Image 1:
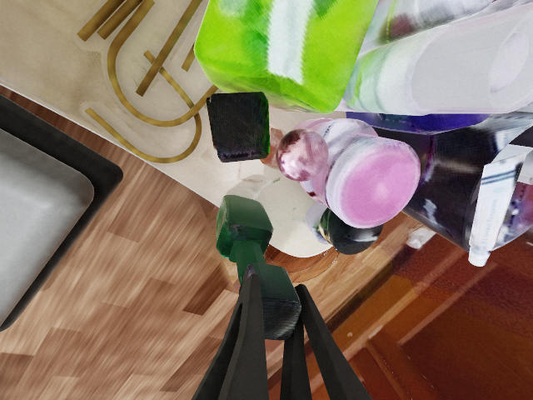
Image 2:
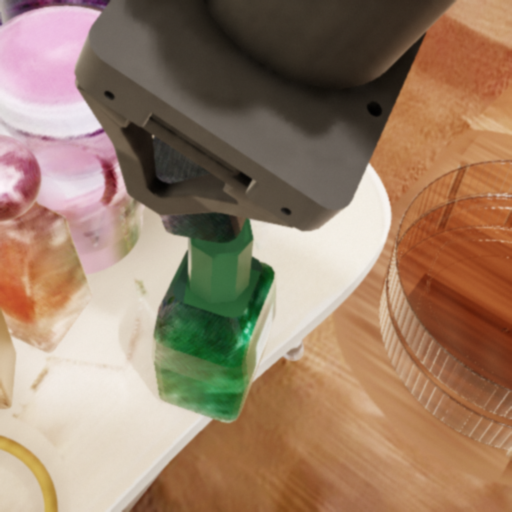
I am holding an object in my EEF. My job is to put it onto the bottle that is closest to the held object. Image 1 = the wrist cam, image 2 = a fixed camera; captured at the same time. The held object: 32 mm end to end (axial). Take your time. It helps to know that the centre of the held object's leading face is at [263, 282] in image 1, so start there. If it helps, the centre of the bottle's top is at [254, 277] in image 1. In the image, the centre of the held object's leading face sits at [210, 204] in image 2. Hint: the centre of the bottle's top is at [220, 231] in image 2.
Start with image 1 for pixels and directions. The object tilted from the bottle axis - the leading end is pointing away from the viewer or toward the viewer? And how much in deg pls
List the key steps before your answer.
If it were straight, the object would be seen about 50° from end-on
It's seen about 37° from end-on
Its back end leans 50 - 37 = 13° toward the viewer, so its leading end points away from the viewer
Answer: Away, 13°

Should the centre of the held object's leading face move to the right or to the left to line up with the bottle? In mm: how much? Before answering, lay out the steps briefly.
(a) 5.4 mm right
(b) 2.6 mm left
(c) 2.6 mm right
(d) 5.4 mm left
Leading end at [263, 282], bottle at [254, 277]
Gap along the axis ≈ 9.4 mm
Pushed straight on, it lands at [260, 272]
Its miss has a component of 7.3 px to the right
Scale that way ≈ 1.36 px/mm
Offset = 7.3 / 1.36 = 5.4 mm
Answer: d

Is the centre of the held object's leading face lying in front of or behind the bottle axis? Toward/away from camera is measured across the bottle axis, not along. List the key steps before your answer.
Image 1: leading end at [263, 282], bottle at [254, 277]
Image 2: leading end at [210, 204], bottle at [220, 231]
Let g be the gap along the axis, d the offset away from image 1's camera, and s the offset to the right in image 1
s ≈ 5.4 mm
In image 1 it looks 4.9 mm out along the axis: 0.75 g + 0.67 d - 0.02 s = 4.9
In image 2 it looks -4.1 mm across the axis (right is positive): 0.98 d - 0.21 s = -4.1
Solving: g = 9.4 mm, d = -3.0 mm
Answer: In front

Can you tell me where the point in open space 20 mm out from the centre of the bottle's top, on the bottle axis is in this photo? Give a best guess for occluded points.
[259, 301]

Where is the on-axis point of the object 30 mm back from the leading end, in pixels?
[272, 316]

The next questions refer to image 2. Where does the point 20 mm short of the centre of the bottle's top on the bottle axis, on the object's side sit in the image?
[222, 195]

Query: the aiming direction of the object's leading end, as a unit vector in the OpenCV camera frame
[0.16, 0.55, 0.82]

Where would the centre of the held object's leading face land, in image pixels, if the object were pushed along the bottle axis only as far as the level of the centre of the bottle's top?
[209, 220]

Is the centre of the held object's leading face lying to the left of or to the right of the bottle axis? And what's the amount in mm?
Left, 4.0 mm

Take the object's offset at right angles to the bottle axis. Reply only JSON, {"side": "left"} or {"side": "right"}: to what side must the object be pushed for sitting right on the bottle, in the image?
{"side": "right"}
